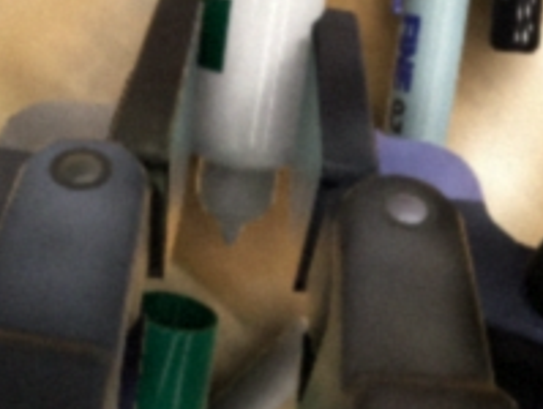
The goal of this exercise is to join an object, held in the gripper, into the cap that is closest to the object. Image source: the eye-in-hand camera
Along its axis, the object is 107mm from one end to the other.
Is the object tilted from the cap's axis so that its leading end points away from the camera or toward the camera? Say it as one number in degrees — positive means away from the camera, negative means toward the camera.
8
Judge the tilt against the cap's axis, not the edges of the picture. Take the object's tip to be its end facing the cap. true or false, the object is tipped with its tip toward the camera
false
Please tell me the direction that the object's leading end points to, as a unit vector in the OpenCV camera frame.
[-0.15, 0.97, 0.19]
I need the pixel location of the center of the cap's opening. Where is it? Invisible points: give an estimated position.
[174, 310]
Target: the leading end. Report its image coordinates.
[228, 244]
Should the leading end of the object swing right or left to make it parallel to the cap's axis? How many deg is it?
Left, 5°
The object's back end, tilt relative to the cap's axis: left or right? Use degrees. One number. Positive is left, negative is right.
5
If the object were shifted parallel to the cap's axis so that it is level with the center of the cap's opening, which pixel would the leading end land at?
[207, 327]
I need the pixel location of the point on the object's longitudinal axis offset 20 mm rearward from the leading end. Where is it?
[247, 122]
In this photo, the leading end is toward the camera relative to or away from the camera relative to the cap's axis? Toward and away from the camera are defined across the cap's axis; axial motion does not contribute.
Toward
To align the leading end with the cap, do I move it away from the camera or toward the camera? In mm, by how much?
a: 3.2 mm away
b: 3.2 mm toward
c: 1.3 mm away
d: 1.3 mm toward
a
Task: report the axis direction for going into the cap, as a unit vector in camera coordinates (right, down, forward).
[-0.24, 0.97, 0.06]
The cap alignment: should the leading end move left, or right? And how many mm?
Left, 5.9 mm
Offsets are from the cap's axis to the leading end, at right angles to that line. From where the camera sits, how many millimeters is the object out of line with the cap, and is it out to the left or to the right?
5.9 mm, to the right
